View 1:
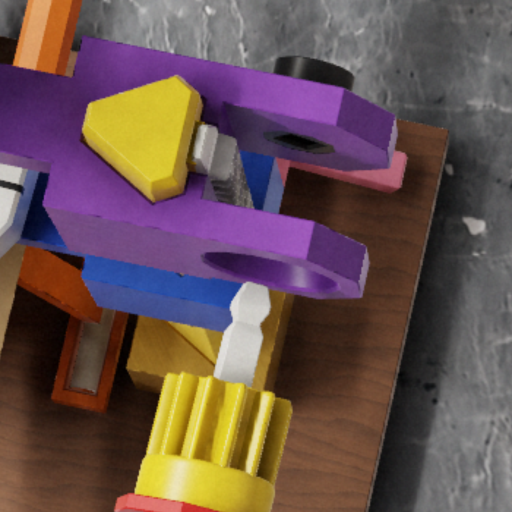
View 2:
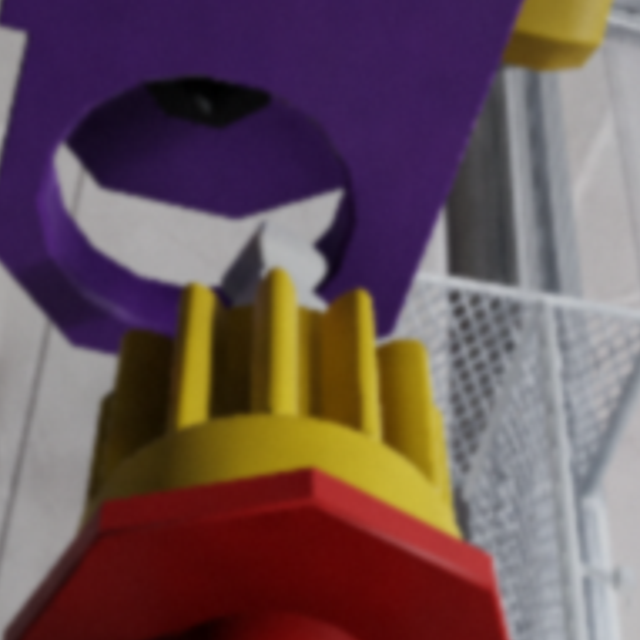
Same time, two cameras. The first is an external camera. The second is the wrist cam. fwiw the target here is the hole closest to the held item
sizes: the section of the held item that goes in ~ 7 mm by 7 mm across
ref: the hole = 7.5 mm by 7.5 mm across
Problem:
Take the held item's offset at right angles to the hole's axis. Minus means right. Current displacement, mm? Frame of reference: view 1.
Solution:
2.3 mm
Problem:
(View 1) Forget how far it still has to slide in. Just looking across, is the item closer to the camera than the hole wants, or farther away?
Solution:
closer
